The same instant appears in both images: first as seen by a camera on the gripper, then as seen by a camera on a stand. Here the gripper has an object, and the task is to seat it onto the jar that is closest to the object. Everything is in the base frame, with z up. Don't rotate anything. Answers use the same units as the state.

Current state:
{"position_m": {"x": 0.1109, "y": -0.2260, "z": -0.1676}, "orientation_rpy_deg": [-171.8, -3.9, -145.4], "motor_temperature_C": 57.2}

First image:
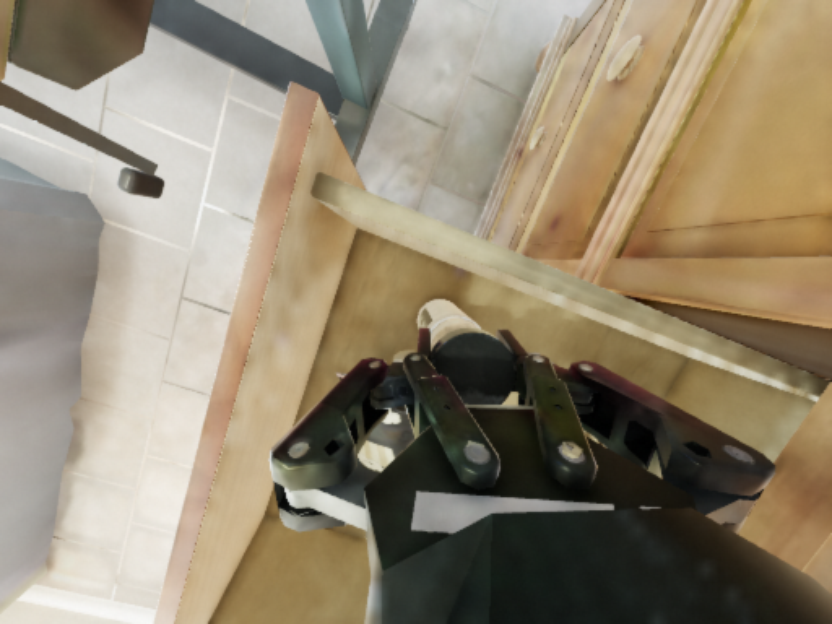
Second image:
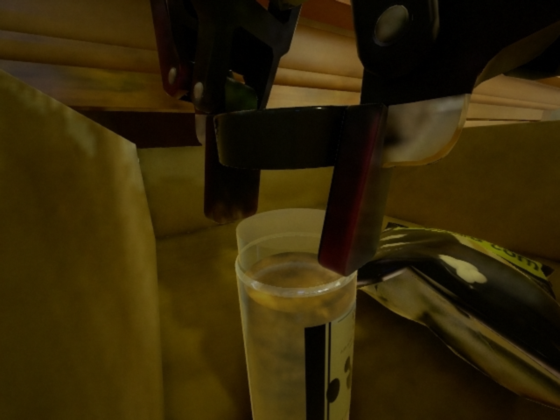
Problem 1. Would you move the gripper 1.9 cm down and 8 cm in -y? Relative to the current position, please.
{"x": 0.0000, "y": -0.0800, "z": -0.0190}
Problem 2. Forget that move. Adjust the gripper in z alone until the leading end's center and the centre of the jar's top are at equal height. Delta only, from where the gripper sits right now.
{"x": 0.0000, "y": 0.0000, "z": -0.0223}
